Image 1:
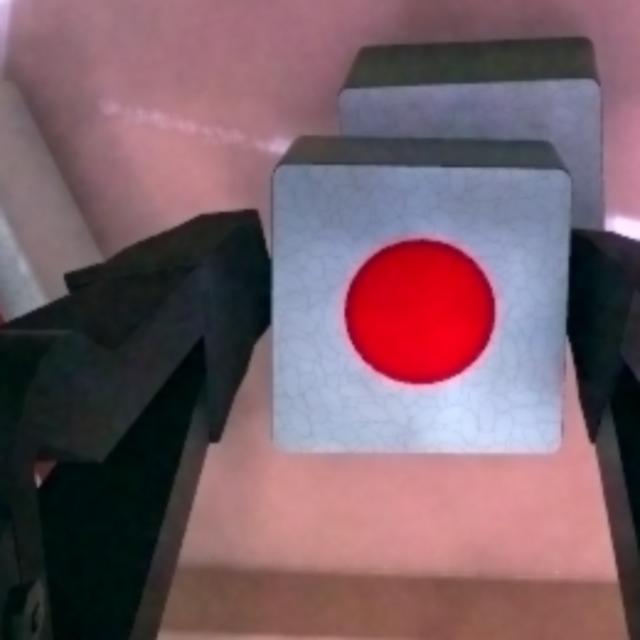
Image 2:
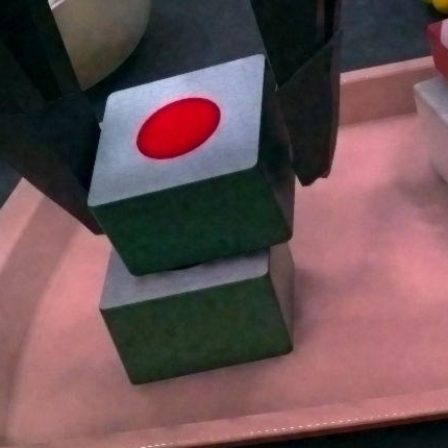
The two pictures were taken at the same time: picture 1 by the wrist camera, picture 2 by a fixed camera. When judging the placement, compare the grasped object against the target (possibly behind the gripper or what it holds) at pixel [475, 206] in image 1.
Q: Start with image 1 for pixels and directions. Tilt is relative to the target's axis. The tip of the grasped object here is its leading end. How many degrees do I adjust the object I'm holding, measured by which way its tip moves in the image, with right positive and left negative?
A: 2.8°
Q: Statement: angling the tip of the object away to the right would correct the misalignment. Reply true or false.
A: true
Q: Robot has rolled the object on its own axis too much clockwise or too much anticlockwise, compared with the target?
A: clockwise
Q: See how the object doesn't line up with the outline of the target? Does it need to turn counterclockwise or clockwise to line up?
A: counterclockwise
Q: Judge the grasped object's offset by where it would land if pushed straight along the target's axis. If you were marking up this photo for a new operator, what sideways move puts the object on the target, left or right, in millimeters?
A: Right, 6.2 mm
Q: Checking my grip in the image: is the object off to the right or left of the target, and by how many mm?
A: Left, 6.2 mm
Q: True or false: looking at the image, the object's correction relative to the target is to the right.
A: True
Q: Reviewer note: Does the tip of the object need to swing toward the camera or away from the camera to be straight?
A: The tip needs to swing 11.9° toward the camera.
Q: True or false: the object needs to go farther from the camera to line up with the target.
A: False
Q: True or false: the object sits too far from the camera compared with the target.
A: True
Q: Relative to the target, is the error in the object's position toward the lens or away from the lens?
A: Away from the lens
